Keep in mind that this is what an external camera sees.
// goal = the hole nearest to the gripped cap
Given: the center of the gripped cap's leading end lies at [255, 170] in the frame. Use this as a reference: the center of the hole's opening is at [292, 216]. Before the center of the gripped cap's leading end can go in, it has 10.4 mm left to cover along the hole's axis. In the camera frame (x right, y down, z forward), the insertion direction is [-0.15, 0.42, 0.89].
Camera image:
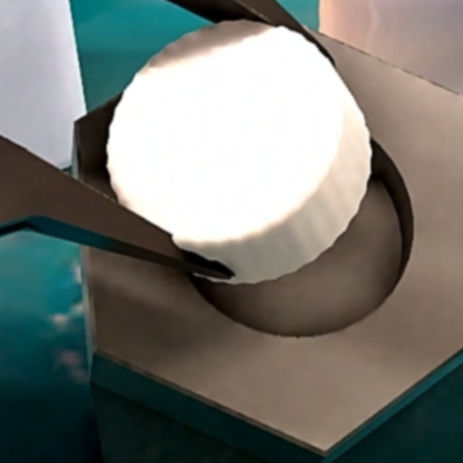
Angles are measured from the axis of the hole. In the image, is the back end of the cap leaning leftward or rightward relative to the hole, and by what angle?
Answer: Leftward, 26°
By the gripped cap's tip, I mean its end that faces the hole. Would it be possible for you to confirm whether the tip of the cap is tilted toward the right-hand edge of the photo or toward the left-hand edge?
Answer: It is tilted toward the right-hand edge.
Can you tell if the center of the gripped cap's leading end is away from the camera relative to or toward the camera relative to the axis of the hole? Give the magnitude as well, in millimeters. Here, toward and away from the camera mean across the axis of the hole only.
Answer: away, 0.7 mm
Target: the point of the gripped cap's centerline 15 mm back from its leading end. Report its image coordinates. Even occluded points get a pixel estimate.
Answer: [220, 127]
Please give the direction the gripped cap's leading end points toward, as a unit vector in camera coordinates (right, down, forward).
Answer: [0.32, 0.45, 0.84]
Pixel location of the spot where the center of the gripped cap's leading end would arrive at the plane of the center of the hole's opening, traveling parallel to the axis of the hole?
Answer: [247, 195]
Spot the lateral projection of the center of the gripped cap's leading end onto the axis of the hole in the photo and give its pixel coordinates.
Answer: [302, 192]
